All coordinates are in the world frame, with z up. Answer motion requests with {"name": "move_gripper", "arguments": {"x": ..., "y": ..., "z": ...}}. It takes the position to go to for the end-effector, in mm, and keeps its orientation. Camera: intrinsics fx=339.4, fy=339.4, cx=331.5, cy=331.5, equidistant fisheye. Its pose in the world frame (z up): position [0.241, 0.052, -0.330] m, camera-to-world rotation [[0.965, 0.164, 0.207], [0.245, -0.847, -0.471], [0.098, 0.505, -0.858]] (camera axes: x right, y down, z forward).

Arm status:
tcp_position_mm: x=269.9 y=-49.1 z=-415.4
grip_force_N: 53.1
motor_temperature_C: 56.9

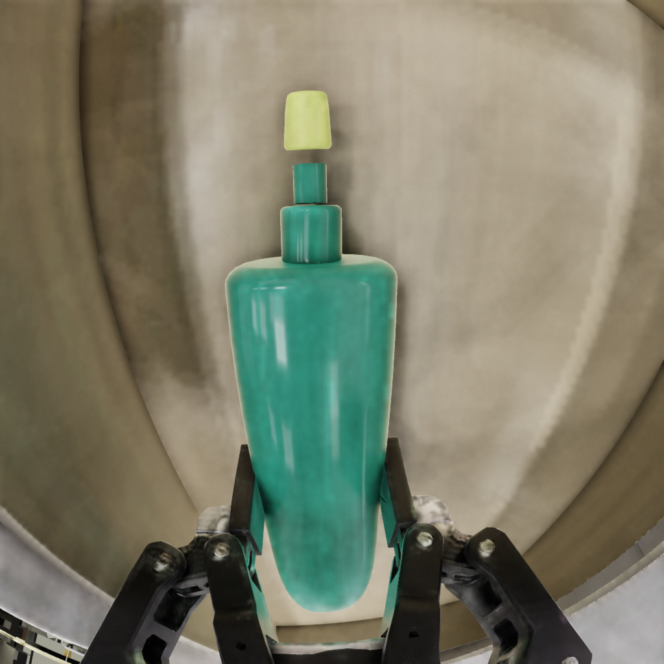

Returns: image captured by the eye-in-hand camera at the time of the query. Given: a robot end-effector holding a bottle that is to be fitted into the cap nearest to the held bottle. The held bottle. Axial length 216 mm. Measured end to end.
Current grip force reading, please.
53.1 N

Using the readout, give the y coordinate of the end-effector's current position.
-49.1
